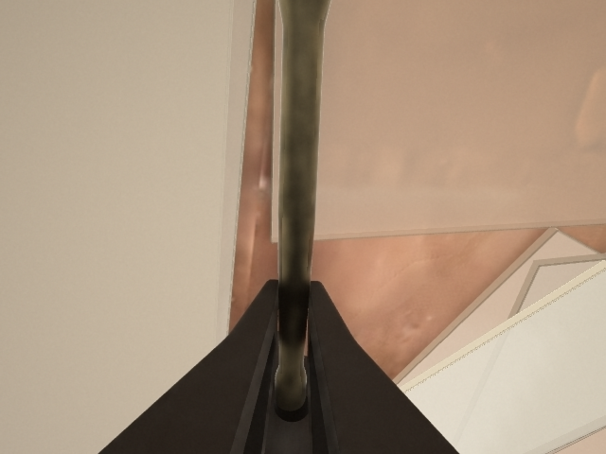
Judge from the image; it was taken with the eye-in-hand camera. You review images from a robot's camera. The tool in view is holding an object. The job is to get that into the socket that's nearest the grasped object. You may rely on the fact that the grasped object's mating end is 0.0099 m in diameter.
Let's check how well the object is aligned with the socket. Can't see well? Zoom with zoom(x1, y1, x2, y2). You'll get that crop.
zoom(180, 264, 370, 454)
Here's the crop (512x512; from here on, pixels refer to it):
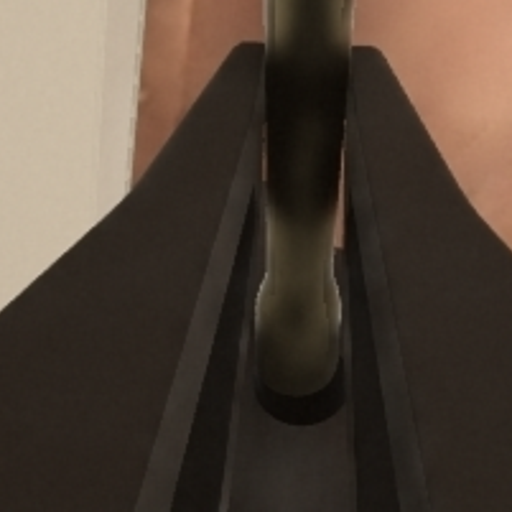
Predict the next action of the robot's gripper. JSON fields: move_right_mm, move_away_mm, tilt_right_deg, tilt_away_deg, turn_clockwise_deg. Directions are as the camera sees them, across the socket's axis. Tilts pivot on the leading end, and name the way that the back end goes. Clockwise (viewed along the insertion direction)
{"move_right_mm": 0.7, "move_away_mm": 1.7, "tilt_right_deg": 2, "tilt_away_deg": -7, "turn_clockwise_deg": 0}
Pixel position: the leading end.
[296, 365]
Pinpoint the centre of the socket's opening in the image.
[301, 379]
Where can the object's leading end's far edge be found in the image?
[299, 333]
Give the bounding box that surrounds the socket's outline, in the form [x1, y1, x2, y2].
[252, 336, 350, 426]
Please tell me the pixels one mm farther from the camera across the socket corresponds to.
7.2
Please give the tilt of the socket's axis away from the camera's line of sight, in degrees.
35°
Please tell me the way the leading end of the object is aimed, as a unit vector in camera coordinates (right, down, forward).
[-0.04, 0.93, 0.37]
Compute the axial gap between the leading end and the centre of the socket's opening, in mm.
5.0 mm
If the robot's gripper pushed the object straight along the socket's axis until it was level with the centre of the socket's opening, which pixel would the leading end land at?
[294, 391]
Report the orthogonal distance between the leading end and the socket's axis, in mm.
1.9 mm
